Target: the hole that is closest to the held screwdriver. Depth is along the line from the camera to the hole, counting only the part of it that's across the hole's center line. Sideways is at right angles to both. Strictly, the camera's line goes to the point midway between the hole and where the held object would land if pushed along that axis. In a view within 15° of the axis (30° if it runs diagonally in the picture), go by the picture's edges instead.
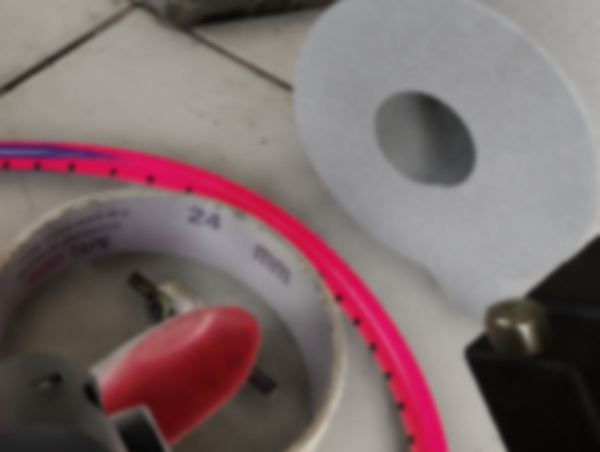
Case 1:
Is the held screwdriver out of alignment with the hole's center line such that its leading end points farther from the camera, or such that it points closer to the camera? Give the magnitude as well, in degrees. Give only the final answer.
closer, 3.1 deg

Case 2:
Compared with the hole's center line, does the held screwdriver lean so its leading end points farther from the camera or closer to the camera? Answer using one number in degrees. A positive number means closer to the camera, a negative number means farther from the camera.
3.1

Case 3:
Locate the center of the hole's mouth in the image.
(422, 141)

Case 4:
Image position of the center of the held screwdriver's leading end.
(251, 320)

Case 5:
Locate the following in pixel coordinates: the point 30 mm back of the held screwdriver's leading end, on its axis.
(139, 399)

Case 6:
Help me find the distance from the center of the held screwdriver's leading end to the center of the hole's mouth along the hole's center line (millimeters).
64.3 mm

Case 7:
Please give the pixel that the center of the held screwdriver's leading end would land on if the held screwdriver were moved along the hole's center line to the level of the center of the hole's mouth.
(444, 175)
